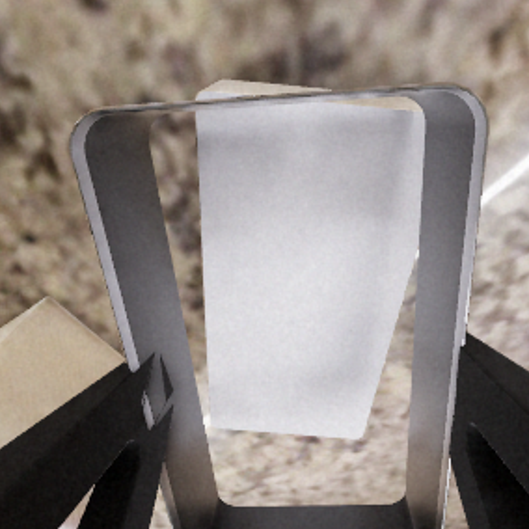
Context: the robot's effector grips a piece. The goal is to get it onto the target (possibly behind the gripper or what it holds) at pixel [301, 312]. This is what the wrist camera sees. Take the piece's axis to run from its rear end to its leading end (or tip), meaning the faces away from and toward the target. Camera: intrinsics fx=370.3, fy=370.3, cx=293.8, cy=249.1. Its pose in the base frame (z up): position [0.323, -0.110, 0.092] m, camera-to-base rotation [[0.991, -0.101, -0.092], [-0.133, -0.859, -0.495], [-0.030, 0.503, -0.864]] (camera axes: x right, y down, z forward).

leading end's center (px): [299, 347]
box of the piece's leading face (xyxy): [138, 88, 431, 507]
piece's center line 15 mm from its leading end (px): [298, 395]
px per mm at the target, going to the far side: 3.1
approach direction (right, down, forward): [0.03, -0.50, 0.86]
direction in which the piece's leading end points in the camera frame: [0.03, -0.35, 0.93]
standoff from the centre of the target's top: 12 mm
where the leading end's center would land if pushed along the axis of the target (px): [300, 312]
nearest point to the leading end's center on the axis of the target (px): [300, 348]
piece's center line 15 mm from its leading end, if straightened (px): [298, 405]
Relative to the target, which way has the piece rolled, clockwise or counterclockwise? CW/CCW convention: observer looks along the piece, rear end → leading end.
counterclockwise
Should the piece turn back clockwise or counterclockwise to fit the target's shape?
clockwise
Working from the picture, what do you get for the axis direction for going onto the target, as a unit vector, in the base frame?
[0.00, 0.00, -1.00]
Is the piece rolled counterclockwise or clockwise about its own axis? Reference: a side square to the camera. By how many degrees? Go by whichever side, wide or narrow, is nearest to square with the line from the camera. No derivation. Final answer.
counterclockwise, 5.1°
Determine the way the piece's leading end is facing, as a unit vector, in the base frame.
[-0.02, -0.16, -0.99]
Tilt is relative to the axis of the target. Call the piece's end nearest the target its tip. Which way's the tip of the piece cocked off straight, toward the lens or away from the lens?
Away
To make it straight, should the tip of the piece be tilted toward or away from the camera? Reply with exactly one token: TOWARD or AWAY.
TOWARD
